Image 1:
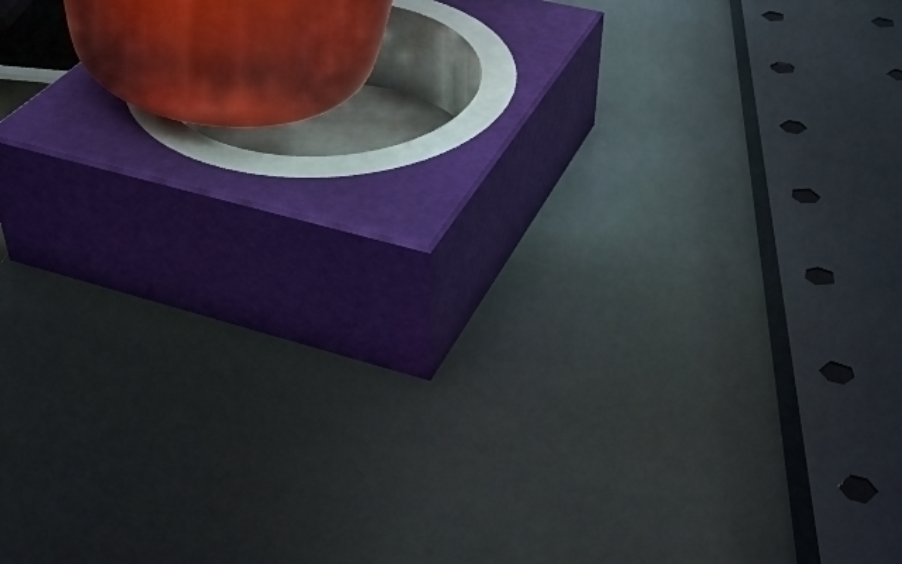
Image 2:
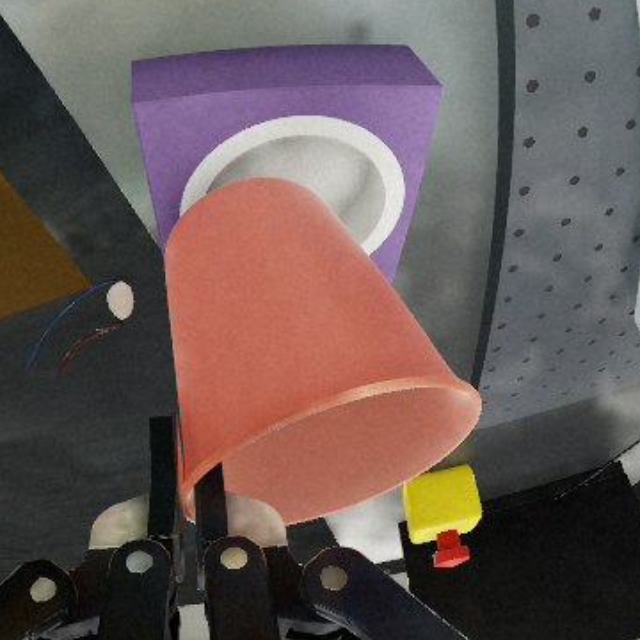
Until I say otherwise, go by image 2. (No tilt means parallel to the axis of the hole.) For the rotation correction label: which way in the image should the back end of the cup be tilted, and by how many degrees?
Left, 8.4°
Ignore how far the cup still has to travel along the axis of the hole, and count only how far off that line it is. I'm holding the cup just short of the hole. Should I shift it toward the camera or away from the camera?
I should shift it toward the camera.
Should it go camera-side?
Yes.
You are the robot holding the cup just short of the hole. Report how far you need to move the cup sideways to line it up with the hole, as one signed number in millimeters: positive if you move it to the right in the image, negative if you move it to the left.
+17.7 mm
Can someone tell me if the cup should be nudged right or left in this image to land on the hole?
It should be nudged right.
